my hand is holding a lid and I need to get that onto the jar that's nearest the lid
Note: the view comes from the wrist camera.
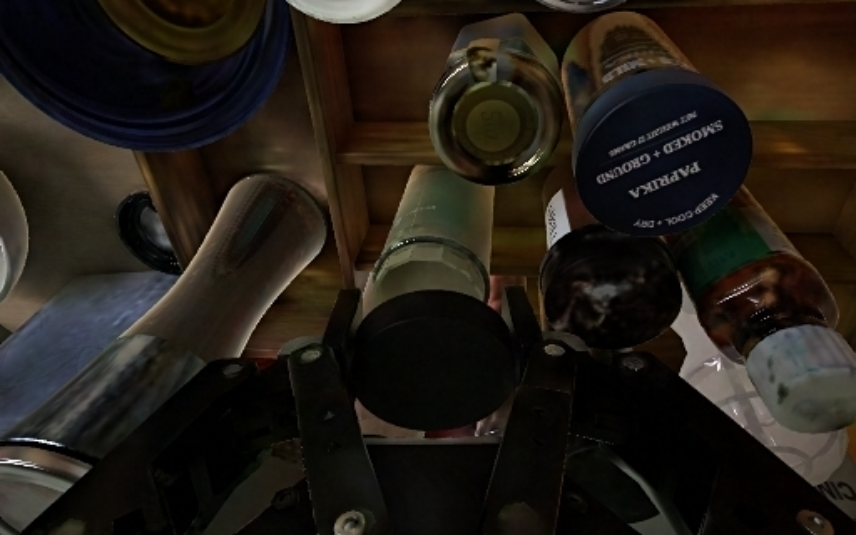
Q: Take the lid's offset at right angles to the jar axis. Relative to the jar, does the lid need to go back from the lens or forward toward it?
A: Back from the lens, 14 mm.
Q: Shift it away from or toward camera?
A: Away
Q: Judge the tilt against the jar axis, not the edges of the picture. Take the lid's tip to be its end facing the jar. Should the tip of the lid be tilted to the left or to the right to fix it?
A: The tip should be tilted to the right.
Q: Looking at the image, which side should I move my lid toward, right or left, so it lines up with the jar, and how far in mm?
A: Left, 5 mm
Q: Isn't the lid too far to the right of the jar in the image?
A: Yes
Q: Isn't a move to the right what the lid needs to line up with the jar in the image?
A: No
